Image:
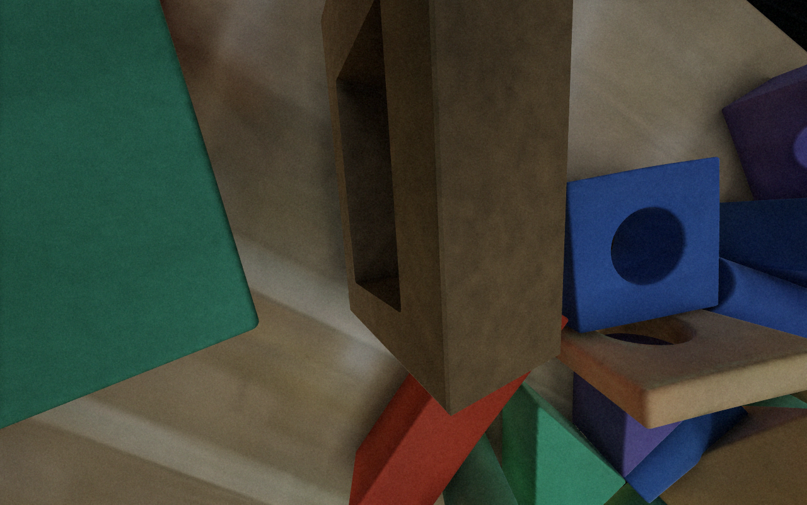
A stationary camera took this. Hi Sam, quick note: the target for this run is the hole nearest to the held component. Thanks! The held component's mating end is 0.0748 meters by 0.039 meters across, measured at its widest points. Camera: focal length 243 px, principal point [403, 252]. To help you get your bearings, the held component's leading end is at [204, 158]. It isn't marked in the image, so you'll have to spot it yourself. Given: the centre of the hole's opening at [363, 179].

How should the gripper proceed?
Swing the held component's rear end 4.6° up in the image and 11.1° farther from the camera, pivoting on its leading end. Twist it 3.1° clockwise, as seen from its rear end. Shift the held component 4.3 mm down in the image and 1.1 mm farther from the camera. Then push it straight in.
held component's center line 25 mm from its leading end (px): [22, 162]
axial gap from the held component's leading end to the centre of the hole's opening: 39.2 mm
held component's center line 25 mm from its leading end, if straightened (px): [34, 151]
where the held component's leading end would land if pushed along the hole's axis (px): [364, 165]
